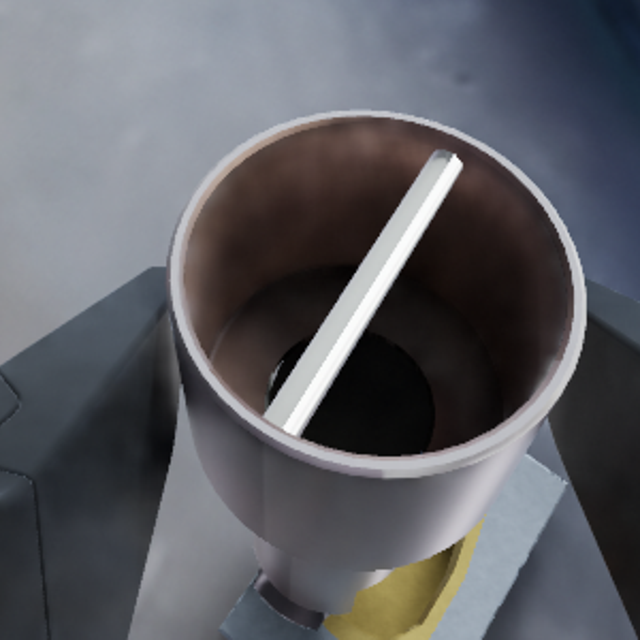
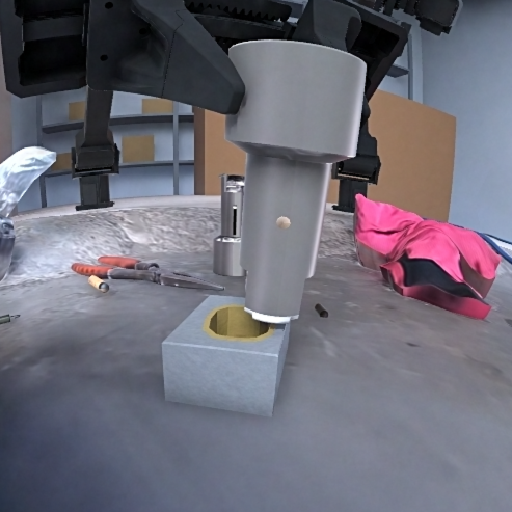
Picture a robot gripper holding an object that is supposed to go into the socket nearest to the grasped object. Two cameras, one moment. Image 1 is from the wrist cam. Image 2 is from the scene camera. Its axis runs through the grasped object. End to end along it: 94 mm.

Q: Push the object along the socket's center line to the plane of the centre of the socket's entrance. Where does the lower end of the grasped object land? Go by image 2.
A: (271, 317)

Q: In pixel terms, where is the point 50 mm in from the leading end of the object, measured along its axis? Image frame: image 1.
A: (345, 427)

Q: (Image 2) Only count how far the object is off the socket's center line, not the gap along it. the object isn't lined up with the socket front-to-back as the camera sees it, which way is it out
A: back, away from the camera

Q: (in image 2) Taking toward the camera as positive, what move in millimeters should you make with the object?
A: 6.1 mm

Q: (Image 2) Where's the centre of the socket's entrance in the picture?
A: (240, 320)

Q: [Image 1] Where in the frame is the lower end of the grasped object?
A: (328, 530)

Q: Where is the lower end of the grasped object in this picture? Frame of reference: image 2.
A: (271, 304)

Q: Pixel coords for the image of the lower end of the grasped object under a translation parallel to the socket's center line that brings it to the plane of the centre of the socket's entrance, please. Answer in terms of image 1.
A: (327, 533)

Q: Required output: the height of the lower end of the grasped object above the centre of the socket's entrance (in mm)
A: 5.3 mm

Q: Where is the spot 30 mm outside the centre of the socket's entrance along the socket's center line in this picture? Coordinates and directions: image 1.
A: (413, 518)

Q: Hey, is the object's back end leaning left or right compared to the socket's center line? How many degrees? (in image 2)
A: Right, 2.9 deg

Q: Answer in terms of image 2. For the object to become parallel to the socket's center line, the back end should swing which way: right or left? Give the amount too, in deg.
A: Left, 2.9 deg

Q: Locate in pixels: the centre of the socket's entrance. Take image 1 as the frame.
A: (397, 536)

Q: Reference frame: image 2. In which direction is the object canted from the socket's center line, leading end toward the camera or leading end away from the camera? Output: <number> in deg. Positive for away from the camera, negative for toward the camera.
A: +9.9

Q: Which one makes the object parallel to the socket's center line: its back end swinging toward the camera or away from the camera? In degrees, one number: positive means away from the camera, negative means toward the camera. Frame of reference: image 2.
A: +9.9

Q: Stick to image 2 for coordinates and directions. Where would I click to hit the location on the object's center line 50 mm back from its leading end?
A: (287, 178)

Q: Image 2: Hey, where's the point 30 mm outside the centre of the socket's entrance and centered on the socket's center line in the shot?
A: (243, 243)
